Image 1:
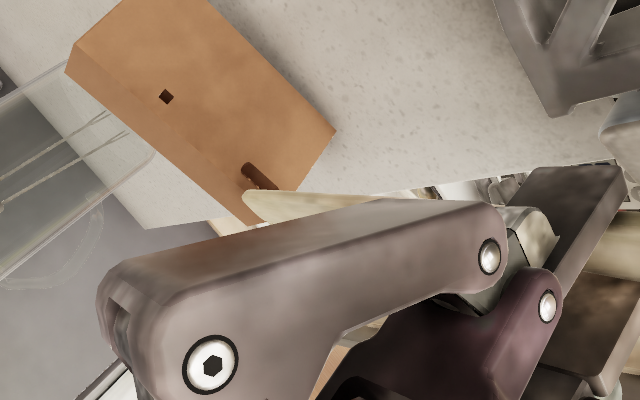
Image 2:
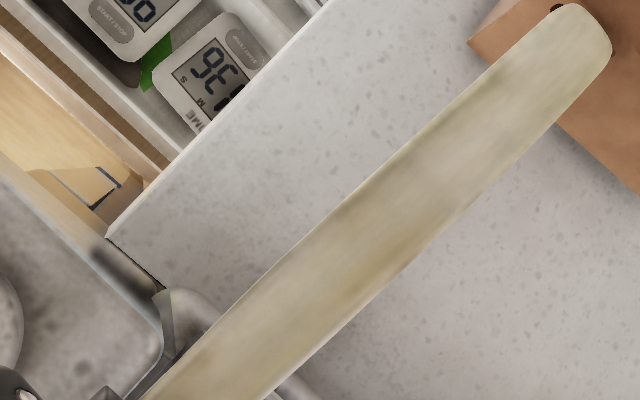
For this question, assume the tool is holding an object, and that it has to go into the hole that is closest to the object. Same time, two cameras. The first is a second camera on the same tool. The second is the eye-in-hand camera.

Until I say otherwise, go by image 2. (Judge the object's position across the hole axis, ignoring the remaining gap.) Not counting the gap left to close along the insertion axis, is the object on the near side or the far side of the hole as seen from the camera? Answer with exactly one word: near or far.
near
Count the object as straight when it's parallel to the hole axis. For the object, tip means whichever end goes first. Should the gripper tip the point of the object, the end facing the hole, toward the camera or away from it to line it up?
Toward the camera
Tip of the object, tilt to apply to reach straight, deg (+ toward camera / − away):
8°
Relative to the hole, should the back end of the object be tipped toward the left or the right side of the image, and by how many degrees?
Toward the right side, 7 degrees
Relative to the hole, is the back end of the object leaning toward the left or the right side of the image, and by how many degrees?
Toward the left side, 7 degrees
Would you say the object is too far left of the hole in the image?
No
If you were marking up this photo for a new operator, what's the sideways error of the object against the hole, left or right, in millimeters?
Right, 1.4 mm
